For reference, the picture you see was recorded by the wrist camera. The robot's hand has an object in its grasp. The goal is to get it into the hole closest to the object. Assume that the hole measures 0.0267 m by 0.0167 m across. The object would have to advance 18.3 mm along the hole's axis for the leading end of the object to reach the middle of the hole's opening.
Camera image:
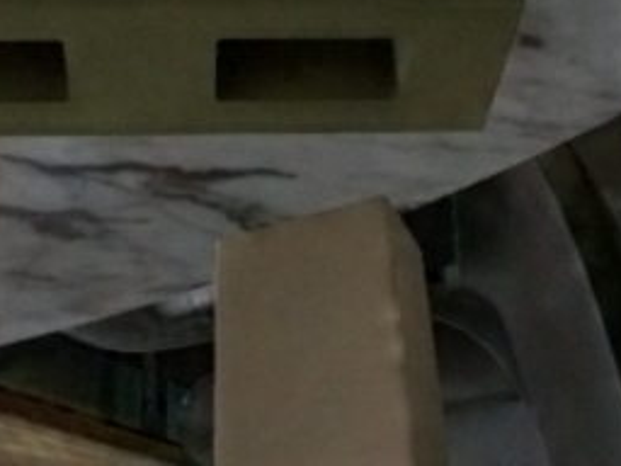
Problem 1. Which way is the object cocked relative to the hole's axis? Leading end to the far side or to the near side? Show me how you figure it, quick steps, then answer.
If it were straight, the object would be seen about 67° from end-on
It's seen about 57° from end-on
Its tail end leans 67 - 57 = 10° to the near side, so its leading end points to the far side
Answer: Far side
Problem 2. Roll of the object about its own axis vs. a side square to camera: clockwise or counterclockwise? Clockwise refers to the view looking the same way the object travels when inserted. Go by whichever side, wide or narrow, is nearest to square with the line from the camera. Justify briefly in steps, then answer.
Across its leading end, its midline runs from (235, 265) to (404, 220)
Square to the camera, that would run from (228, 248) to (409, 238)
So it's rolled about 20° counterclockwise
Answer: Counterclockwise
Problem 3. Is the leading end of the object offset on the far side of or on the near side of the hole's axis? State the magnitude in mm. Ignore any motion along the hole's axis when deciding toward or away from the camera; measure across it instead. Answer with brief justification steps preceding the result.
Leading end at (319, 243), hole at (311, 70)
Gap along the axis ≈ 18.3 mm
Pushed straight in, it lands at (311, 121)
Its miss has a component of 51.5 px to the far side
Scale that way ≈ 3.49 px/mm
Offset = 51.5 / 3.49 = 14.8 mm
Answer: 14.8 mm to the far side
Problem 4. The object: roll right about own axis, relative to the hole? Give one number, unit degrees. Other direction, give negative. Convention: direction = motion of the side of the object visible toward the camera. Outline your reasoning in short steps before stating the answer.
Across its leading end, its midline runs from (235, 265) to (404, 220)
Matched to the hole, that would run from (228, 243) to (409, 243)
So it's rolled about 25° left
Answer: -25
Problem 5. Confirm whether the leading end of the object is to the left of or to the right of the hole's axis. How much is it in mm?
0.5 mm left
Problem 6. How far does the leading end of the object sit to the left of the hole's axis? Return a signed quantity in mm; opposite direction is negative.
0.5
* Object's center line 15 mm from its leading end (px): (325, 347)
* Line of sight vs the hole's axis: 60°
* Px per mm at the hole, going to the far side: 3.7
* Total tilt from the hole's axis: 10°
